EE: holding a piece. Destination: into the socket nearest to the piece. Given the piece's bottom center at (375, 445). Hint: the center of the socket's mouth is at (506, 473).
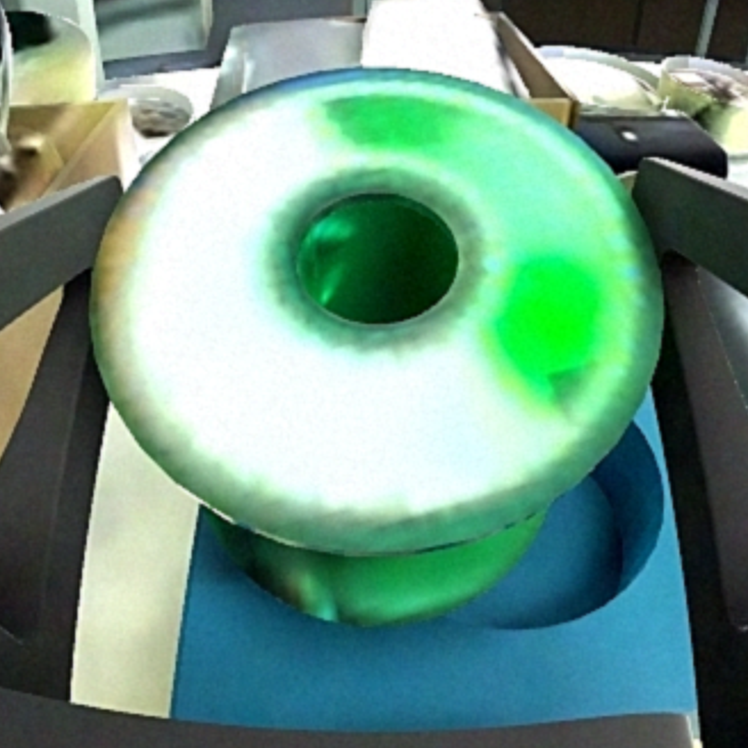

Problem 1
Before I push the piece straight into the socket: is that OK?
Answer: No. Tilt the piece's tail end 3° left and 16° away from the camera, pivoting on its bottom. Move the piece 30.9 mm right and 7.2 mm away from the camera. Then slide it straight in.

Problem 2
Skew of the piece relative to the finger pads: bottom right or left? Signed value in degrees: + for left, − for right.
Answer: 1

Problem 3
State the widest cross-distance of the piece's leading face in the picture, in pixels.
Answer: 356 px

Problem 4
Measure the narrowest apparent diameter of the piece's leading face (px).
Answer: 331 px

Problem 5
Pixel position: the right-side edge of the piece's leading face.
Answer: (553, 475)

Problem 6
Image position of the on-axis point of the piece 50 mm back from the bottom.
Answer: (376, 335)

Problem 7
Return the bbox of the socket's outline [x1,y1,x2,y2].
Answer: [338, 353, 663, 630]

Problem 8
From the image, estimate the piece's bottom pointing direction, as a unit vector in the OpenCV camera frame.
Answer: [-0.03, 0.54, 0.84]

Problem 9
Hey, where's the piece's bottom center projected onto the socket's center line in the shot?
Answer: (515, 441)

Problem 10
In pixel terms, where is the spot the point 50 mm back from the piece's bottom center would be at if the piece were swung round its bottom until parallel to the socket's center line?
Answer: (380, 268)

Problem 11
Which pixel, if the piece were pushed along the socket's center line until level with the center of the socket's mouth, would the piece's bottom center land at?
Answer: (374, 477)
